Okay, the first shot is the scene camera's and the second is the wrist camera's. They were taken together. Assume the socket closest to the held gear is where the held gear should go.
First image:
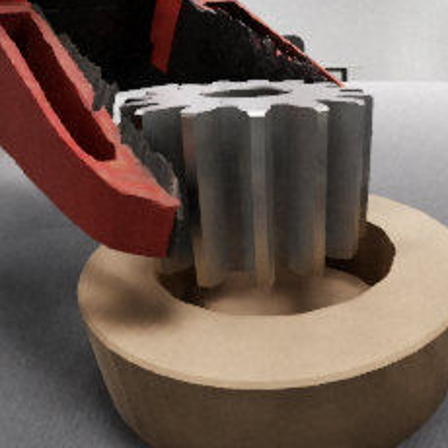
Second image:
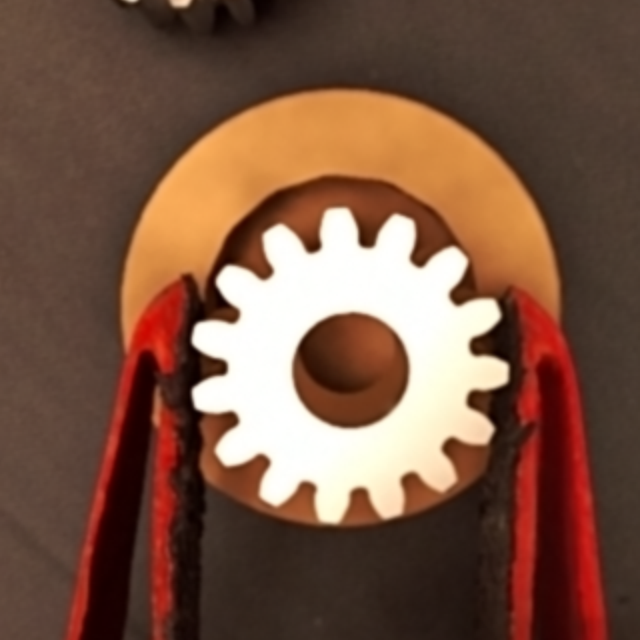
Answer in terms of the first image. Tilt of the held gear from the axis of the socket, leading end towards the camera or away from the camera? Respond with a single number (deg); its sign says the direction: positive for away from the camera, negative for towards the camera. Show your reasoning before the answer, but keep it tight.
If it were straight, the held gear would be seen about 67° from end-on
It's seen about 65° from end-on
Its back end leans 67 - 65 = 2° towards the camera, so its leading end points away from the camera
=> 2
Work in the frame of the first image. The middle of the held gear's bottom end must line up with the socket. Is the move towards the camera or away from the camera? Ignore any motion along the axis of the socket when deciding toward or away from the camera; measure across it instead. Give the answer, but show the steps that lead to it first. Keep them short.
Leading end at (250, 228), socket at (272, 246)
Gap along the axis ≈ 2.8 mm
Pushed straight in, it lands at (251, 242)
Its miss has a component of 5.8 px away from the camera
Scale that way ≈ 2.3 px/mm
Offset = 5.8 / 2.3 = 2.5 mm
=> Towards
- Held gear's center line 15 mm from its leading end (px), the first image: (247, 150)
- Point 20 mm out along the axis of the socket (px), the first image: (267, 138)
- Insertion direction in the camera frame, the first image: [0.02, 0.93, 0.37]
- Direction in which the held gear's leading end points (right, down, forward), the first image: [-0.01, 0.92, 0.39]
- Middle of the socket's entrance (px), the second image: (341, 315)
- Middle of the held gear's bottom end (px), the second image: (346, 346)
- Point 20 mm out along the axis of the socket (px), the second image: (343, 334)
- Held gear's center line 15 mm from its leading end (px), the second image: (348, 359)
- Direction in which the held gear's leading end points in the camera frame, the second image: [0.10, -0.08, 0.99]
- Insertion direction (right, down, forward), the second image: [0.10, -0.11, 0.99]
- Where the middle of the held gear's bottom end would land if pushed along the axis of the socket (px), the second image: (346, 343)
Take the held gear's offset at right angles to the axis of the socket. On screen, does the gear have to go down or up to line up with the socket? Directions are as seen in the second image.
Up
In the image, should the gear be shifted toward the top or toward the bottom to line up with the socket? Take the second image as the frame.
Toward the top
